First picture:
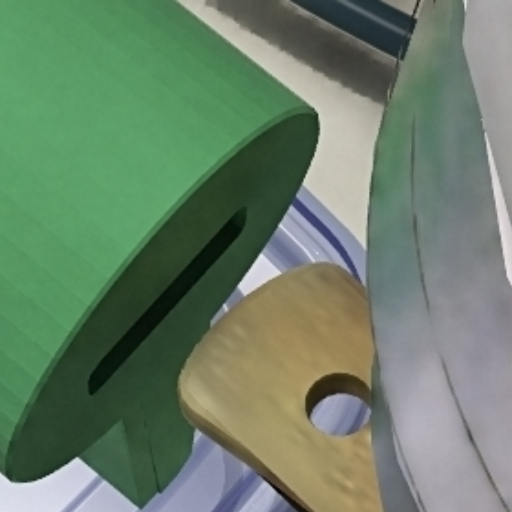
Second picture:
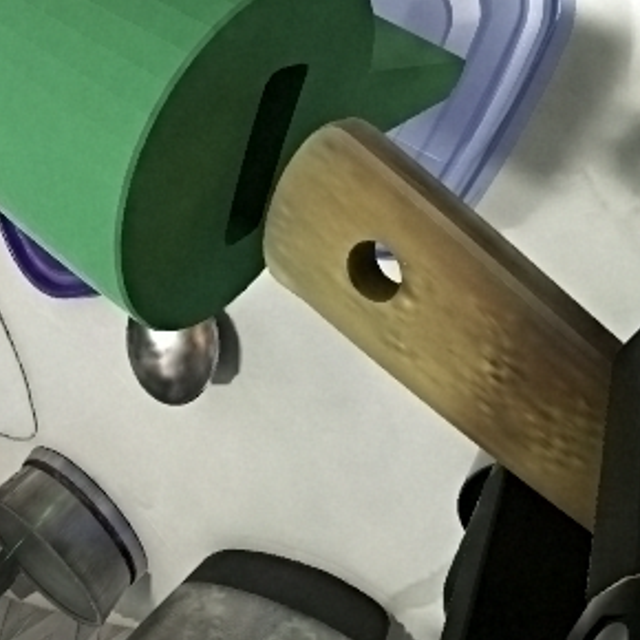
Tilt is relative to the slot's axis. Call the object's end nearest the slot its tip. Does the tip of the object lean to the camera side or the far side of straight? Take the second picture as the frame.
It leans to the far side, by 2°.

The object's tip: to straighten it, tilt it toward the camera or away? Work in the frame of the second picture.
Toward, by 2°.

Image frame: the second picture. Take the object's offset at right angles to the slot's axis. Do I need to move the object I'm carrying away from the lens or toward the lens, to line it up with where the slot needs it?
I need to move it away from the lens.

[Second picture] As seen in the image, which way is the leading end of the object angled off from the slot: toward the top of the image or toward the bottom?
top
